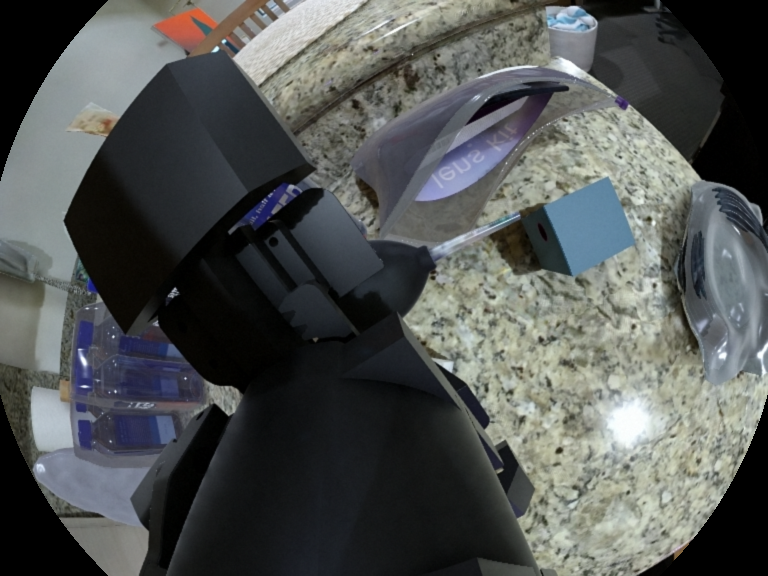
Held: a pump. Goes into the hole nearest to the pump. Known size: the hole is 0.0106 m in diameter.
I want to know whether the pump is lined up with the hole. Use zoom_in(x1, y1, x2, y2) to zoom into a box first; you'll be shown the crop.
zoom_in(460, 150, 560, 250)
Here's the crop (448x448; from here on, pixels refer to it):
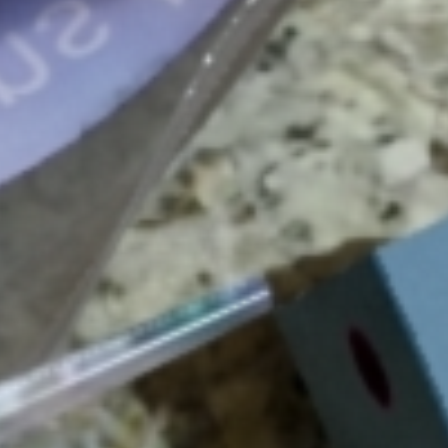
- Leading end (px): (270, 288)
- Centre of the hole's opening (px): (369, 368)
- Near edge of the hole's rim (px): (381, 364)
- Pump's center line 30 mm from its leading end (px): (57, 389)
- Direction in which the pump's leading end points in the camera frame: [0.86, -0.41, -0.30]
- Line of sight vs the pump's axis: 75.1 deg
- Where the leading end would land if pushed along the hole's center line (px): (327, 262)
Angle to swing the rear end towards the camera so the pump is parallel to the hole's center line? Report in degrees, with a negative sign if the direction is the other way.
-1.1
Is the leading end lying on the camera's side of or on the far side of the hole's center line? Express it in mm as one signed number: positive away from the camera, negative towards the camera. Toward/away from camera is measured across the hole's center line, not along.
-2.6
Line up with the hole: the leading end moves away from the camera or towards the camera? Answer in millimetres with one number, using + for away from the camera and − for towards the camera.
2.6
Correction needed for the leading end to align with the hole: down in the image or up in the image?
Down
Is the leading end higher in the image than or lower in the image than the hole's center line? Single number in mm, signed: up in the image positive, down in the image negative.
13.9
